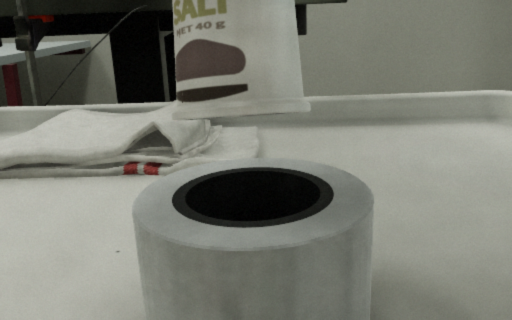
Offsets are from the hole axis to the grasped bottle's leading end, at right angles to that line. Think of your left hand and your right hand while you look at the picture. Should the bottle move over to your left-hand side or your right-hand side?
It should move over to the right-hand side.
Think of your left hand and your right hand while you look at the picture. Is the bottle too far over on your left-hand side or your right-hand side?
It's too far over on the left-hand side.
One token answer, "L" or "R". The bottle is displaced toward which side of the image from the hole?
L
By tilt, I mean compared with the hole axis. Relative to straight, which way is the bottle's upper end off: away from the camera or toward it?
Its upper end is off away from the camera.
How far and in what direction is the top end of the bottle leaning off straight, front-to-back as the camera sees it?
13° away from the camera
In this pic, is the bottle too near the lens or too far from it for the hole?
Too near
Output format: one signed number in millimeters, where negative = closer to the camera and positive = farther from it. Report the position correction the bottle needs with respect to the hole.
2
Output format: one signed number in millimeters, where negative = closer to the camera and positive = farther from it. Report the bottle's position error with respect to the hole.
-2
